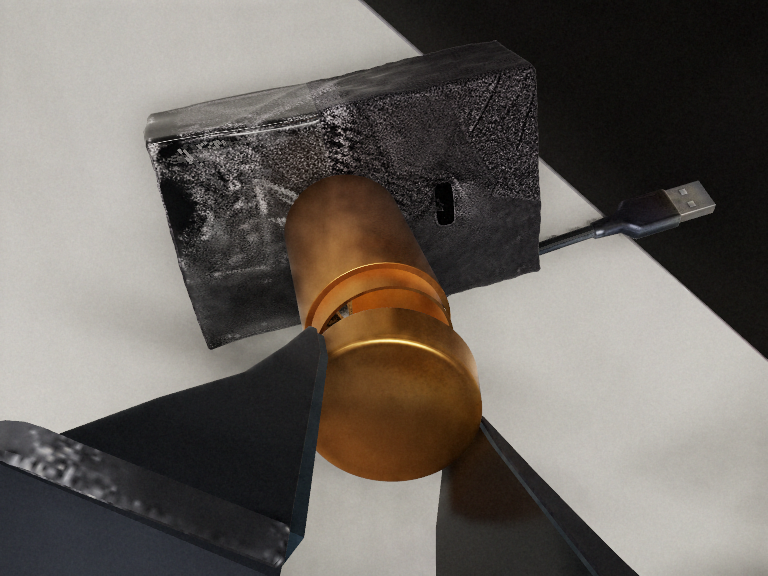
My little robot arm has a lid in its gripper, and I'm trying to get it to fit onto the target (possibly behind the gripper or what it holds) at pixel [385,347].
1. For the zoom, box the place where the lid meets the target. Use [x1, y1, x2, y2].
[230, 220, 530, 520]
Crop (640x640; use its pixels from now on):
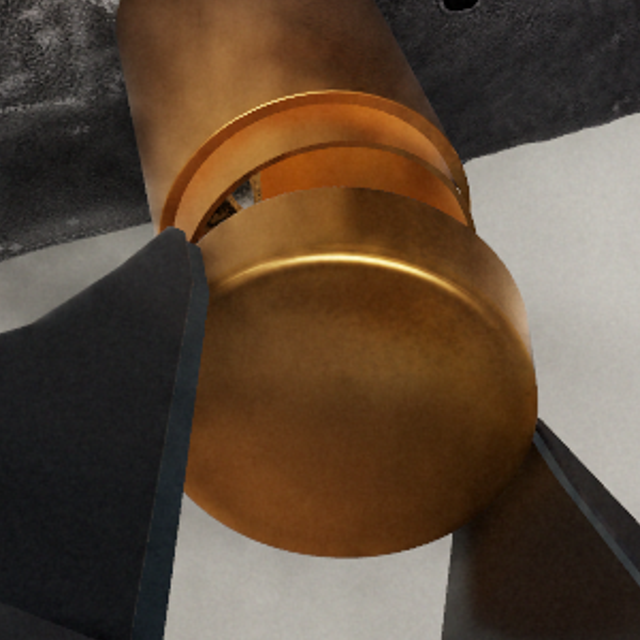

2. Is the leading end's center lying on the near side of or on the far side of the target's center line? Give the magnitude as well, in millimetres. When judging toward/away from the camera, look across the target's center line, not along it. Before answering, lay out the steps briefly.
Leading end at (343,344), target at (331,272)
Gap along the axis ≈ 17.2 mm
Pushed straight on, it lands at (307,240)
Its miss has a component of 38.3 px to the near side
Scale that way ≈ 8.13 px/mm
Offset = 38.3 / 8.13 = 4.7 mm
Final answer: Near side, 4.7 mm

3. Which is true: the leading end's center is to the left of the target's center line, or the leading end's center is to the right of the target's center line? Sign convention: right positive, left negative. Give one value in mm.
-1.2

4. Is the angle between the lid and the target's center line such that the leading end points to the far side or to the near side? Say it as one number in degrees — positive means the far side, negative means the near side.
+5
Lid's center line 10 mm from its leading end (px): (340,415)
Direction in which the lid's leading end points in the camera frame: [0.03, -0.49, 0.87]
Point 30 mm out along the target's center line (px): (402,471)
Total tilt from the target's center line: 13°
